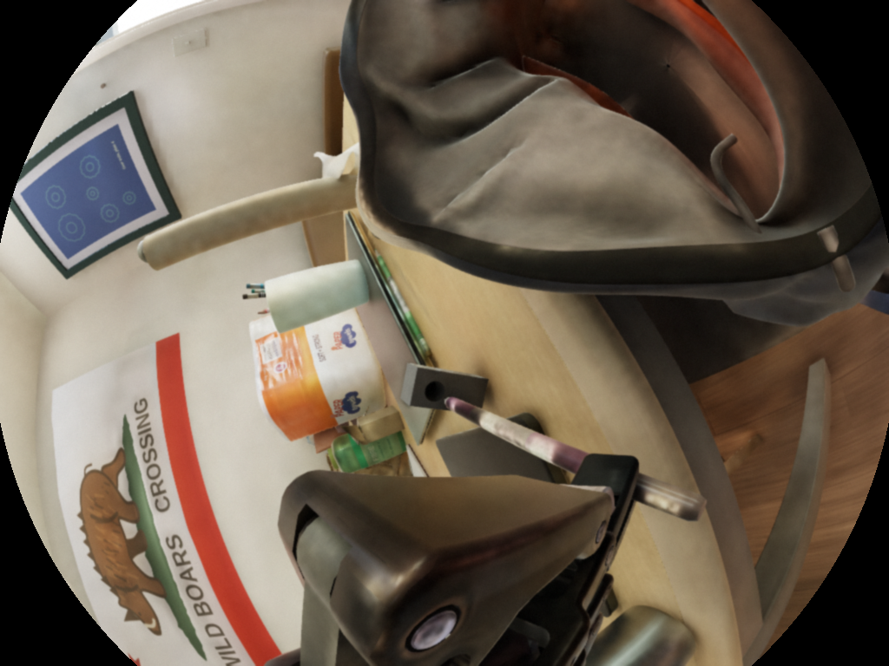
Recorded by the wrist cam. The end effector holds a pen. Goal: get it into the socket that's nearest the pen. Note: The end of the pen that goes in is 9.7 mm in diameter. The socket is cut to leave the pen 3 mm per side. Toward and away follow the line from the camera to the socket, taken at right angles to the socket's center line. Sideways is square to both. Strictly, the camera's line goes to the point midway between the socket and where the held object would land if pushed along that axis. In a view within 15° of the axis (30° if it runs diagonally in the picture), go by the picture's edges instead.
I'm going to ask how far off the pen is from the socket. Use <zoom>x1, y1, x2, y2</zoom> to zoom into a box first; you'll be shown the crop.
<zoom>370, 350, 470, 450</zoom>
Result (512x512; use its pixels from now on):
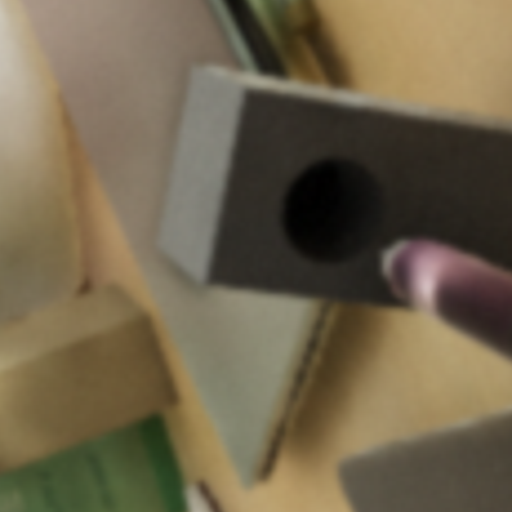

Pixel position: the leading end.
[383, 252]

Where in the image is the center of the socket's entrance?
[333, 211]

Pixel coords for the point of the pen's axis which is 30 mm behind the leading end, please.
[482, 302]

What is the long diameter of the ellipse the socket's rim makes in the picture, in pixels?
109 px

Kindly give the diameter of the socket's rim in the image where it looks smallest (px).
99 px

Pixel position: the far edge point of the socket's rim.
[376, 235]

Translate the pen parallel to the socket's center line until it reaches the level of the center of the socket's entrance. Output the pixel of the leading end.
[382, 252]

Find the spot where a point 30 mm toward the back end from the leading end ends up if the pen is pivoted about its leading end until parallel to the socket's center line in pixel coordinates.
[476, 306]

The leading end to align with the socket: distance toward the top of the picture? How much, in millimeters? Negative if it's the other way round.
1.7

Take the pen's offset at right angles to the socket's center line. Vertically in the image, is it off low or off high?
Low

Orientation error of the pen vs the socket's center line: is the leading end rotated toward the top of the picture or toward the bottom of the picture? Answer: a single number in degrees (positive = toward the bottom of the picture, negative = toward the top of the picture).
1

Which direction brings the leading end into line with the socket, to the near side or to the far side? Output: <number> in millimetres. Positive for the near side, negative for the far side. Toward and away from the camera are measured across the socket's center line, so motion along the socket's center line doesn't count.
10.2

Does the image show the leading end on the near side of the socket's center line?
No
